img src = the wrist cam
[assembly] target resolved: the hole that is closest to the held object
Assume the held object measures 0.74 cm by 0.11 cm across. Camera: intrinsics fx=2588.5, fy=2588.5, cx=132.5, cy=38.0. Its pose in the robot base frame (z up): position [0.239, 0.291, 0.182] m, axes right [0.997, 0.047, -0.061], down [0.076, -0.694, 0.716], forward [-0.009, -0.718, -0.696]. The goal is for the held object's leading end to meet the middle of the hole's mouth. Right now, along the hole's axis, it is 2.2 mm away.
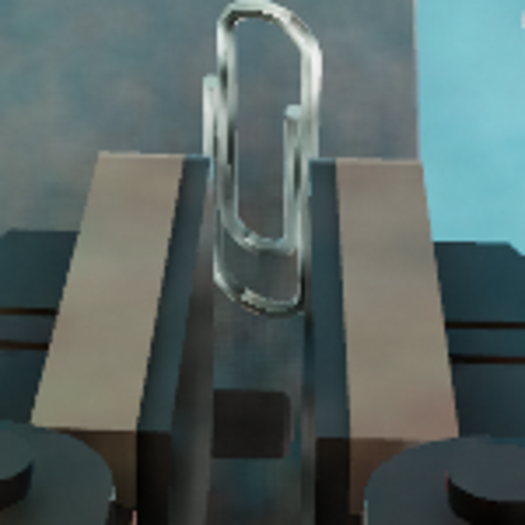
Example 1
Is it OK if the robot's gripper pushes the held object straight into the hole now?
Not yet. Roll the held object 24.3° counterclockwise, as seen from its tail end. Shift the held object 3.9 mm left and 7.2 mm towards the camera. Then guide it straight in.
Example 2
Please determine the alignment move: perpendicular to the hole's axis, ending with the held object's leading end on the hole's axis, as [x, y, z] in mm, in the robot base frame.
[-3.5, -0.3, 7.3]
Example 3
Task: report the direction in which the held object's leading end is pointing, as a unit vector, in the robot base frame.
[0.08, -1.00, 0.00]
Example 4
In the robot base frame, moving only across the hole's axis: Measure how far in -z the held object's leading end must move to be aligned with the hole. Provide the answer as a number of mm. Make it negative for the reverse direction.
-7.3
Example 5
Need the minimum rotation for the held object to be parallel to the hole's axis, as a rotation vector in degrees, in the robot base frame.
[0, 0, 0]
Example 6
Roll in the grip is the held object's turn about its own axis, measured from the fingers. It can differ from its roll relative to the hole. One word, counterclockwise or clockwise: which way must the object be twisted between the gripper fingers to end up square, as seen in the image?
counterclockwise
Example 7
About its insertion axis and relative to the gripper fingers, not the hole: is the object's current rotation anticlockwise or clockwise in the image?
clockwise
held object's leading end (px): (260, 310)
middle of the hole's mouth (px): (201, 423)
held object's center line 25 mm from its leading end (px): (260, 39)
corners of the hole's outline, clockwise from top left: (112, 386), (294, 391), (293, 460), (106, 455)
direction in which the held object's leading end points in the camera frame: [0.03, 0.70, 0.72]
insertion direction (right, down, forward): [0.04, 0.70, 0.71]
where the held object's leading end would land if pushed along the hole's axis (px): (260, 331)
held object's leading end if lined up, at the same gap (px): (200, 402)
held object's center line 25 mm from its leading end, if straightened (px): (257, 39)
